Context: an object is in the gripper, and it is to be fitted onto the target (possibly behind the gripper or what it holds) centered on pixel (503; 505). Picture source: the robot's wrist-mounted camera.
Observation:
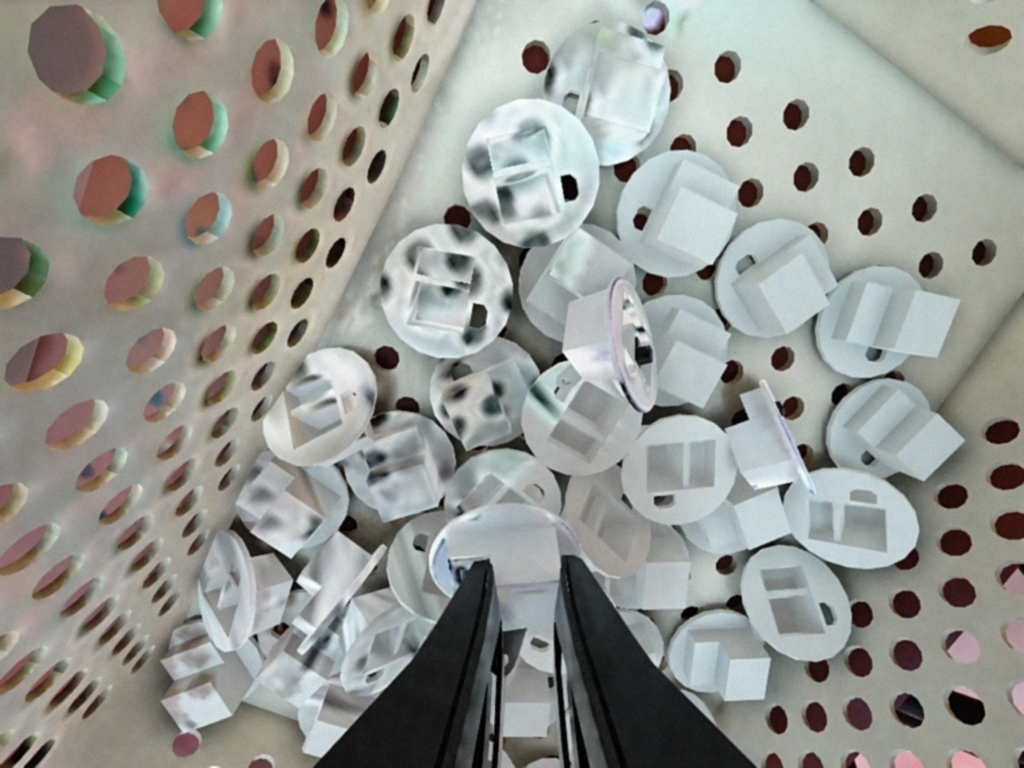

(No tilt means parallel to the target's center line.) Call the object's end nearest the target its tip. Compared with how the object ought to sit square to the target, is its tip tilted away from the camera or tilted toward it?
Toward it
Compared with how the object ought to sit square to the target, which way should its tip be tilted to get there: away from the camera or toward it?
Away from the camera
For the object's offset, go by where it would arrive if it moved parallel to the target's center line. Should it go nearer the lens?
No
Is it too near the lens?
Yes
